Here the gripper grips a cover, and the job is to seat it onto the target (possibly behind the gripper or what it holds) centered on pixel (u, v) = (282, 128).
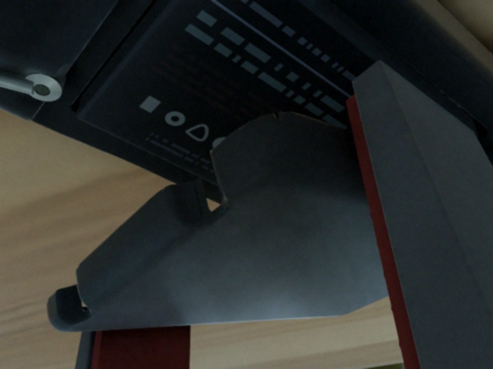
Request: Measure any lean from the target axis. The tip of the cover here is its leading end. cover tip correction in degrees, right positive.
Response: 13
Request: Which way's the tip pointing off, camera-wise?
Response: Toward the camera.
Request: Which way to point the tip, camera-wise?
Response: Away from the camera.
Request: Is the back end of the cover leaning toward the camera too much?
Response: No
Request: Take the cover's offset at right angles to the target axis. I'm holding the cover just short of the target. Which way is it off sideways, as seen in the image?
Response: Right.
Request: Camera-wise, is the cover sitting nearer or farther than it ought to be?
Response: farther
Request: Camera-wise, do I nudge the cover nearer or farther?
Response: nearer
